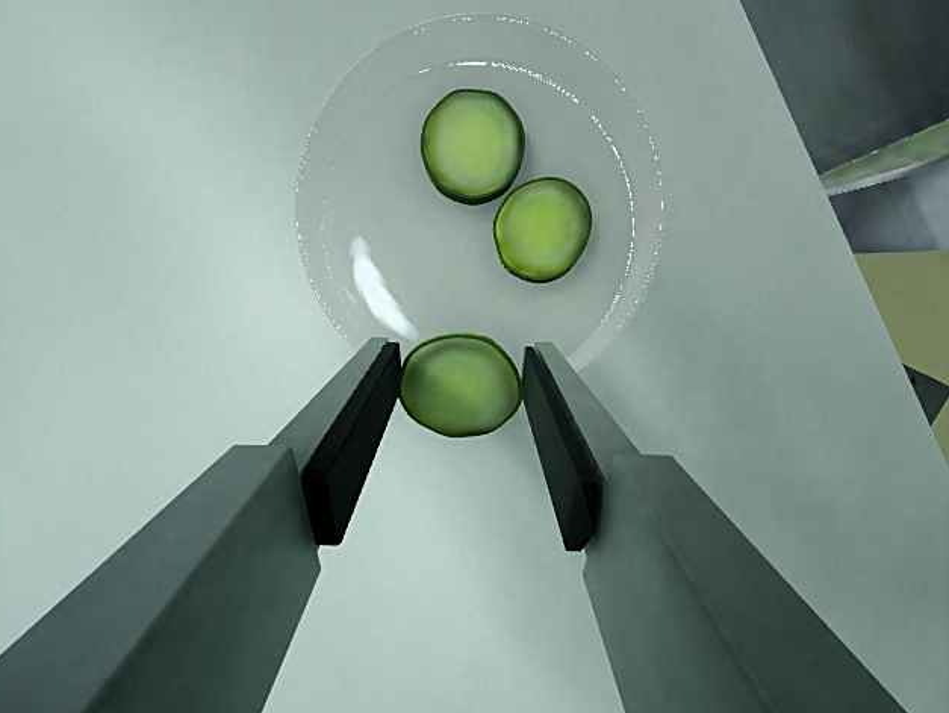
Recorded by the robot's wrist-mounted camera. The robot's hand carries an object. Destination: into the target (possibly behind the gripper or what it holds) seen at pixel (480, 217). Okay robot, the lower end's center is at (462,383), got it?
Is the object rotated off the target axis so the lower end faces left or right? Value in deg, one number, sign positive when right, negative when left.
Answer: 1

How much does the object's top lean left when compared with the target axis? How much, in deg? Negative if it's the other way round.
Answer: 1

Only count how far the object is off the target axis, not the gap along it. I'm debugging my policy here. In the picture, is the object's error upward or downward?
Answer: Downward

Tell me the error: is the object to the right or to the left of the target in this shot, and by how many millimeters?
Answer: To the left, 5.0 millimeters

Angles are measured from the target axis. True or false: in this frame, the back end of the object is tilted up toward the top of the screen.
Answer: False

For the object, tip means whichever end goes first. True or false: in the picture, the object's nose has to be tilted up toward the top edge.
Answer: False

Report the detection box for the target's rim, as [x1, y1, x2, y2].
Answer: [300, 18, 660, 394]

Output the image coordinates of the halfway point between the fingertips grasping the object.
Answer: (461,366)

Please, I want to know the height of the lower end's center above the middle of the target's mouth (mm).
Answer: 14.0 mm

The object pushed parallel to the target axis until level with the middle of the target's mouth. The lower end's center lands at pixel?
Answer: (463,375)

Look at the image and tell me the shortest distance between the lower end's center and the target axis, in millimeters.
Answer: 45.5 mm
